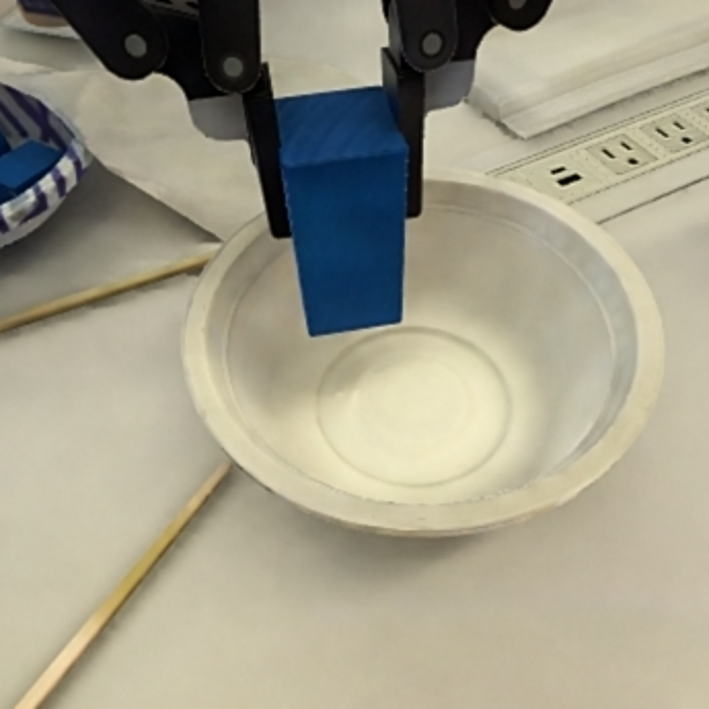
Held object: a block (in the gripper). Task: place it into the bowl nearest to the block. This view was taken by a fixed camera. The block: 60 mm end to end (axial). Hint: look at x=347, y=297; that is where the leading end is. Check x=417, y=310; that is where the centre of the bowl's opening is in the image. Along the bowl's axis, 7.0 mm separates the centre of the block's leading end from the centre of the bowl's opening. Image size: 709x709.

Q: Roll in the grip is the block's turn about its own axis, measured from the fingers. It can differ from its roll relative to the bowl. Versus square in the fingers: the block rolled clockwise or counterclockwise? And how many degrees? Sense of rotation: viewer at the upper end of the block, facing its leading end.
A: 1 degree counterclockwise
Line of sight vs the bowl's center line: 43 degrees
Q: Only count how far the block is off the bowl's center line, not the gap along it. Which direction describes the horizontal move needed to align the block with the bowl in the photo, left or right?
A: Right
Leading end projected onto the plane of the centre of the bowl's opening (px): x=349, y=312
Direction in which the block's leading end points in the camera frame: [0.03, 0.56, 0.83]
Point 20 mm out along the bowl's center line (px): x=420, y=265
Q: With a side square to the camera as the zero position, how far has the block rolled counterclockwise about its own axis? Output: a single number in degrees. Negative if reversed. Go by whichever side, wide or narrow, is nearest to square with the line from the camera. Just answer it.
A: 7
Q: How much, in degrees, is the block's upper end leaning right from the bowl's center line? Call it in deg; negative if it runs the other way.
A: 0
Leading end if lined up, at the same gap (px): x=418, y=295
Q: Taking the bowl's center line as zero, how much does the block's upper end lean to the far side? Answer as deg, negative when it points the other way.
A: 0
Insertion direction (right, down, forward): [0.04, 0.56, 0.83]
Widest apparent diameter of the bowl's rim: 429 px
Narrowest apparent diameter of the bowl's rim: 322 px
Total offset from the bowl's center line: 22.8 mm
